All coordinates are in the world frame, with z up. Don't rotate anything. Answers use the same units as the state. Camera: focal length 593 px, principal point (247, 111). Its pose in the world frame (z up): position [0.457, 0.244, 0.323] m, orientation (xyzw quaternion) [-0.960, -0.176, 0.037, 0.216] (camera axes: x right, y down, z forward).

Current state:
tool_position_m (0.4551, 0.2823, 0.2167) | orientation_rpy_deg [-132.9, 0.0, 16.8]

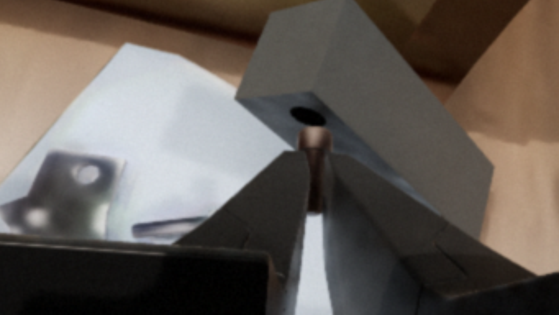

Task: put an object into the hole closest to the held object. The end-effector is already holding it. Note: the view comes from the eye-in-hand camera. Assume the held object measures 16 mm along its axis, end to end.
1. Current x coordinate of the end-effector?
0.4551 m
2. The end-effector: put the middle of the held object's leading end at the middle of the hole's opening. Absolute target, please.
(0.4527, 0.2850, 0.2163)
